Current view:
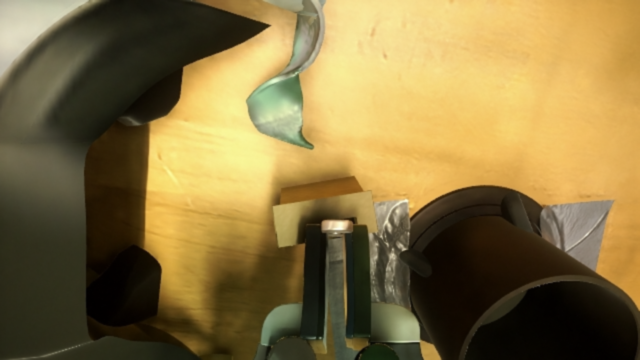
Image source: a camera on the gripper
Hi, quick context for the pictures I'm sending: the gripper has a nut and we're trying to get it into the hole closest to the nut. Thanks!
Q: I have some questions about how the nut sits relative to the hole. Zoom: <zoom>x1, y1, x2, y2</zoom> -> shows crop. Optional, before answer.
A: <zoom>290, 190, 390, 290</zoom>
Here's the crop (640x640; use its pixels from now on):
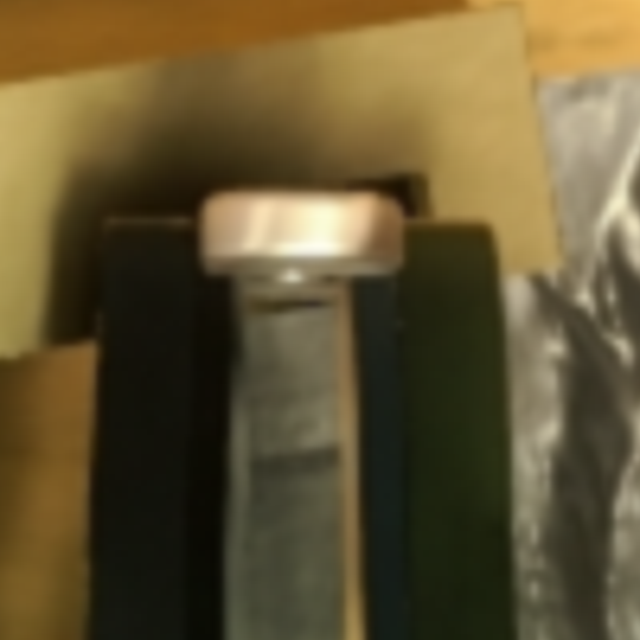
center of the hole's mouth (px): (341, 221)
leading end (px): (292, 270)
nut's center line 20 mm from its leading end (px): (302, 232)
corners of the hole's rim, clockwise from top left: (244, 199), (426, 170), (438, 242), (255, 271)
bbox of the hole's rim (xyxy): [244, 170, 438, 271]
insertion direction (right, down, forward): [0.02, 0.06, 1.00]
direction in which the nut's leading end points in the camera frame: [0.02, 0.24, 0.97]
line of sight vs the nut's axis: 6 degrees
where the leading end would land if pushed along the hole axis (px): (290, 265)
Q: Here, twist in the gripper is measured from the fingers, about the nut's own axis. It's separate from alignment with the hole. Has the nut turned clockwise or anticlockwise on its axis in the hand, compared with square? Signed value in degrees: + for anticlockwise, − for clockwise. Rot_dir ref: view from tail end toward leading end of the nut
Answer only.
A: -1
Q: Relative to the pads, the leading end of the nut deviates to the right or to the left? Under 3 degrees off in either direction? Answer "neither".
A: neither
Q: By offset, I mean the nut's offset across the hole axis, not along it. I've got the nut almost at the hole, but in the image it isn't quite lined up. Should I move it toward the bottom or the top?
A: top
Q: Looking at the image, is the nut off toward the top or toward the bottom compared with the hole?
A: It's off toward the bottom of the image.
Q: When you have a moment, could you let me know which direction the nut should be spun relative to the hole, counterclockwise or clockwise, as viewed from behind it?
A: Counterclockwise
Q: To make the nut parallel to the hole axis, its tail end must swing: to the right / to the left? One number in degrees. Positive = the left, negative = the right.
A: 0
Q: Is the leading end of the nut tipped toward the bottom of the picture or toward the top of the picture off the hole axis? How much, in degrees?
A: down, 10 degrees
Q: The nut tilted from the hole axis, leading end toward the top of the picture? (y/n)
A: no
